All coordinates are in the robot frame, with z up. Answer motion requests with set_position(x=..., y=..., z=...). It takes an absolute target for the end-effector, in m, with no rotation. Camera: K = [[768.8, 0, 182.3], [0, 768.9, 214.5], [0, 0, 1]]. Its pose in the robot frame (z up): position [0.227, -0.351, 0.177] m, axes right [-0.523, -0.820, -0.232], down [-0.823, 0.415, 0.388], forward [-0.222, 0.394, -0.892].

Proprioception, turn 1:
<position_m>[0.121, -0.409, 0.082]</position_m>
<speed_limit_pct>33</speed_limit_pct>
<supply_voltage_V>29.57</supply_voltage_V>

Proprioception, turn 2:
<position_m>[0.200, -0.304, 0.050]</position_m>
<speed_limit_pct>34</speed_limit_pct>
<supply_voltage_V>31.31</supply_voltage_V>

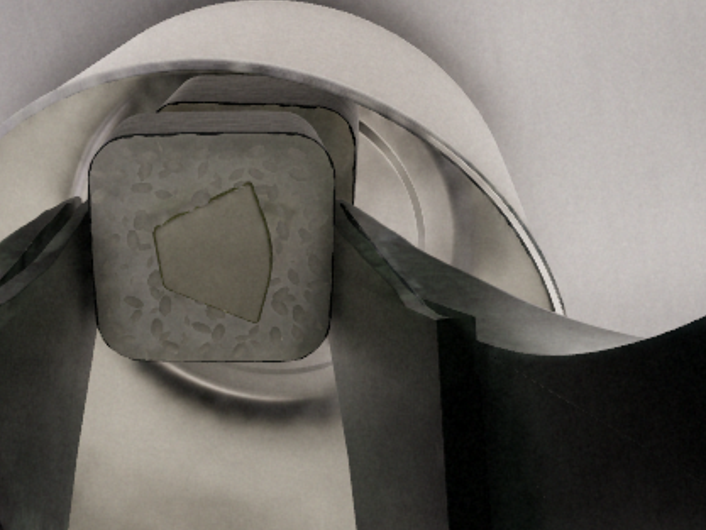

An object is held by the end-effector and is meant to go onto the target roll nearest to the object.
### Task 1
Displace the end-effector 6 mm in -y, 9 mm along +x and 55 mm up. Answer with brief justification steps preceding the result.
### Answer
Now at [0.200, -0.304, 0.050]
Move by [0.009, -0.006, 0.055]
x: 0.200 + 0.009 = 0.209
y: -0.304 - 0.006 = -0.310
z: 0.050 + 0.055 = 0.105
Final answer: set_position(x=0.209, y=-0.310, z=0.105)
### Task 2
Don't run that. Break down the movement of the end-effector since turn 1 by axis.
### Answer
[0.079, 0.105, -0.032]
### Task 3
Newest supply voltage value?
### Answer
31.31 V
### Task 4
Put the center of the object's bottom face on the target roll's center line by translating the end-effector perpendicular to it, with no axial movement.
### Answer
set_position(x=0.197, y=-0.308, z=0.050)
